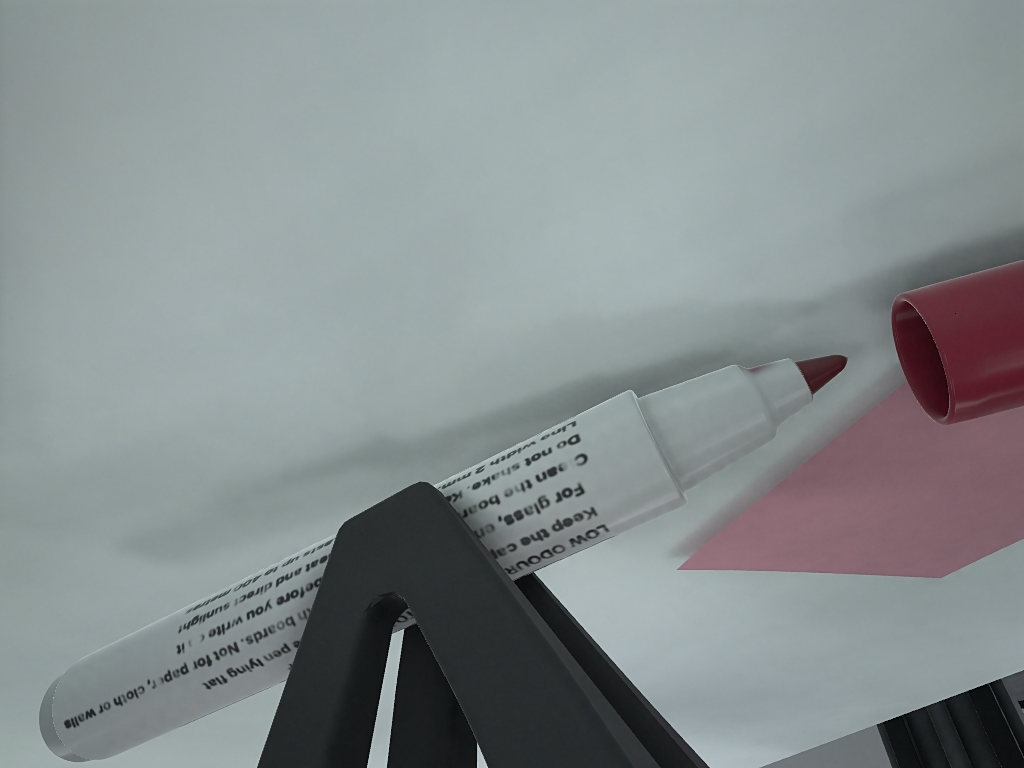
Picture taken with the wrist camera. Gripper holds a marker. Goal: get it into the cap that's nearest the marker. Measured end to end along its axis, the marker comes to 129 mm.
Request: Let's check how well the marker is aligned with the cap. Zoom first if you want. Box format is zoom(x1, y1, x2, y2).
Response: zoom(564, 170, 1024, 630)
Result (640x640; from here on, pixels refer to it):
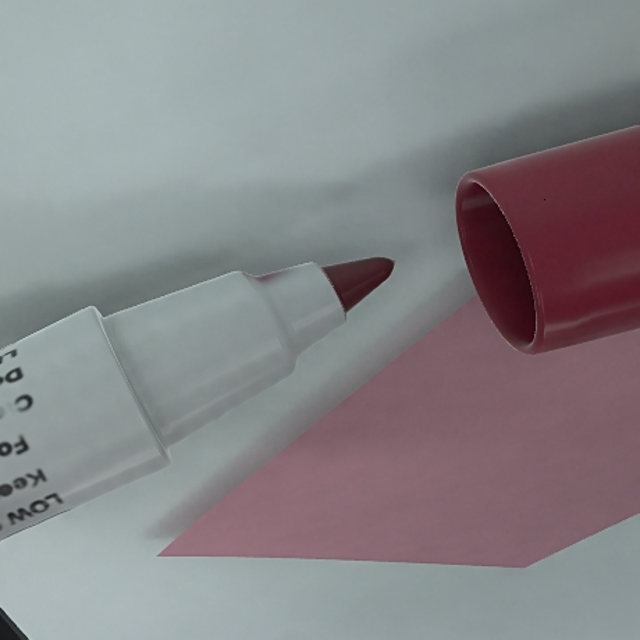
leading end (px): [396, 260]
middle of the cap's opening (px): [493, 264]
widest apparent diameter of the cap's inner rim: 171 px
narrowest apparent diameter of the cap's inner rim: 53 px
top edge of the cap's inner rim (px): [465, 183]
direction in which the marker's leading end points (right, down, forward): [0.87, -0.45, -0.21]
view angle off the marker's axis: 77°
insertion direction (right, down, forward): [0.92, -0.28, -0.28]
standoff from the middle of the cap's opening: 6 mm
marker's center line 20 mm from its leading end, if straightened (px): [168, 323]
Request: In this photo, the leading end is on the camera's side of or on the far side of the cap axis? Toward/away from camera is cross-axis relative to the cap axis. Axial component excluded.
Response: far side
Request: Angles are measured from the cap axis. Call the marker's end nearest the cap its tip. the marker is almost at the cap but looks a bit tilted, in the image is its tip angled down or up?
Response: its tip is angled up.
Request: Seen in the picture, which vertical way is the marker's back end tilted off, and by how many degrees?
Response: Down, 10°
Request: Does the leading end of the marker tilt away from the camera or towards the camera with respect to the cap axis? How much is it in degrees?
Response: 3° away
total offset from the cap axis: 4 mm
